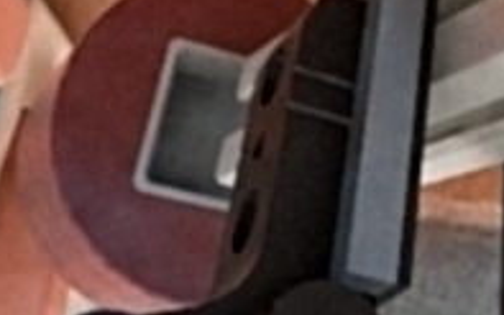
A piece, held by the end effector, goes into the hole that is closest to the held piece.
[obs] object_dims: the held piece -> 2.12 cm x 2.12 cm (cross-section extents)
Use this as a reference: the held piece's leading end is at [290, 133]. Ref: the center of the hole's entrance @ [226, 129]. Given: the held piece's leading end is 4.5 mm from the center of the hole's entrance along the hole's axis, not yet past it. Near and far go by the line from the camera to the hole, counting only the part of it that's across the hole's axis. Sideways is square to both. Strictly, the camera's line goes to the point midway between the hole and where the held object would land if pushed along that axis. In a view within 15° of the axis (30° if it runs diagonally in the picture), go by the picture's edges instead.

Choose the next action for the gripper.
Move the piece 5.8 mm toward the top of the picture and 7.8 mm nearer to the camera. Then guide it straight in.
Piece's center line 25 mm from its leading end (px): [347, 106]
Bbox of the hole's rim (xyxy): [142, 46, 302, 212]
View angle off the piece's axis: 21°
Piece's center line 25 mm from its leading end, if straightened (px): [349, 102]
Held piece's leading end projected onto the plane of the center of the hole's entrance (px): [281, 138]
